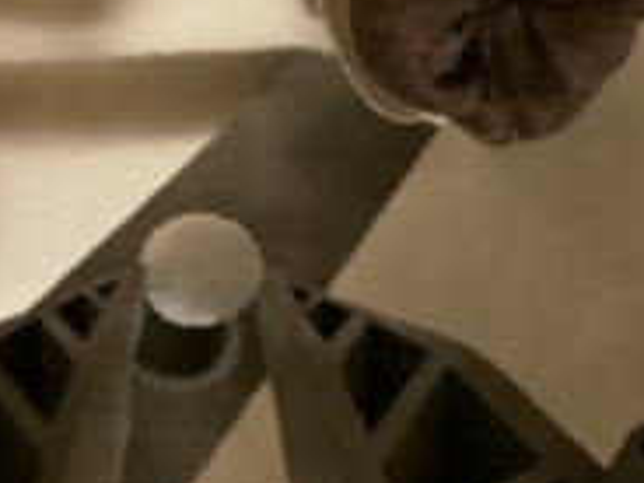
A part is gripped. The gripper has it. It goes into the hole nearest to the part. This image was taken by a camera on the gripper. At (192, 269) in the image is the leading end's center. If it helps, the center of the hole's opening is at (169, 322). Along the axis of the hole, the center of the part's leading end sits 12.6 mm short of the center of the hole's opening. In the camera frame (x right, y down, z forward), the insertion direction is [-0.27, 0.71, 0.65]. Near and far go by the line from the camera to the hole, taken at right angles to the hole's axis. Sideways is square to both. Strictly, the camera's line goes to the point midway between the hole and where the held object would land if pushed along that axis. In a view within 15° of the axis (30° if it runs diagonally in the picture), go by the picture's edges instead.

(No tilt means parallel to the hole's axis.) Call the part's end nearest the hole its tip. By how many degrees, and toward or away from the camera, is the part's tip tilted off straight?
34 degrees, away from the camera.

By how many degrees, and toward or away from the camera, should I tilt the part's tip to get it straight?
34 degrees, toward the camera.

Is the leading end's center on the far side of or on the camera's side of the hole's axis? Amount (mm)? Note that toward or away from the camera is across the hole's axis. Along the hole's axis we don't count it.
0 mm

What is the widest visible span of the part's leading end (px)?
112 px

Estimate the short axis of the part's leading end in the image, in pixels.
106 px

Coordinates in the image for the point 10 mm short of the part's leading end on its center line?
(209, 267)

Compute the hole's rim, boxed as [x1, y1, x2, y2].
[109, 272, 227, 378]

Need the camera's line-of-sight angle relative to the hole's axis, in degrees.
38°

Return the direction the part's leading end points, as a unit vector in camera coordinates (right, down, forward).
[-0.18, 0.20, 0.96]

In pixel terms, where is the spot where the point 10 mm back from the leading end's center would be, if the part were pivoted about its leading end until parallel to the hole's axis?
(214, 225)

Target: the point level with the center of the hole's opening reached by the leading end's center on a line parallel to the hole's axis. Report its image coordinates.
(167, 319)
